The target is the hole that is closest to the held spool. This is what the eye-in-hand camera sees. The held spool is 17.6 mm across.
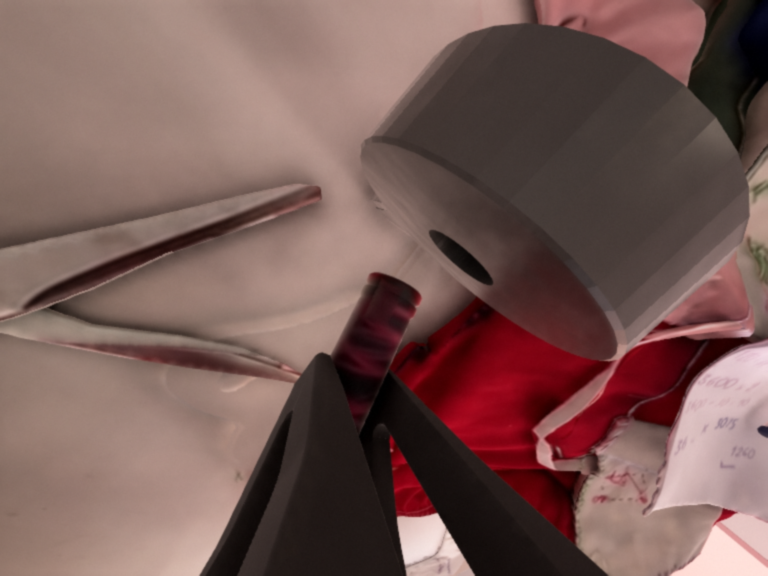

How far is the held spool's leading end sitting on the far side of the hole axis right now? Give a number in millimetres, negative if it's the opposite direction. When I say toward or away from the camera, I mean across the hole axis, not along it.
+8.4
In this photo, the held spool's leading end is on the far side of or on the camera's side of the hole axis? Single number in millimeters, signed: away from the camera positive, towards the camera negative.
+8.4
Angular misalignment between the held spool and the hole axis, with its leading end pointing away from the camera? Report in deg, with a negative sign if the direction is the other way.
+14
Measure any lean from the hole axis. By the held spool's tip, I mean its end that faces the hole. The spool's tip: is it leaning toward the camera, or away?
away
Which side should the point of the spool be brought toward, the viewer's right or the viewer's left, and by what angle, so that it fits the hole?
The viewer's right, 18°
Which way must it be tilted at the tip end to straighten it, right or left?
right
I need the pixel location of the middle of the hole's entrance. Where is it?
(459, 258)
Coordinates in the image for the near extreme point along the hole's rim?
(468, 252)
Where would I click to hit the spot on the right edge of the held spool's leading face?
(422, 296)
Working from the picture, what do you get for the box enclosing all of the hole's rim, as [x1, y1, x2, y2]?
[428, 229, 493, 285]
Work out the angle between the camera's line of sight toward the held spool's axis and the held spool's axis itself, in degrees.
79 deg
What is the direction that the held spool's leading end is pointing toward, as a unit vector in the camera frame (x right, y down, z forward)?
[0.43, -0.89, 0.15]
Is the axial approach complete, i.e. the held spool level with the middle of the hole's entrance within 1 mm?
no
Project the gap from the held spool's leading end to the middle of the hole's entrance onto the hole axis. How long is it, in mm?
16.3 mm
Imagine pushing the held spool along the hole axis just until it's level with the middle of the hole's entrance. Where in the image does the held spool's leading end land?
(433, 243)
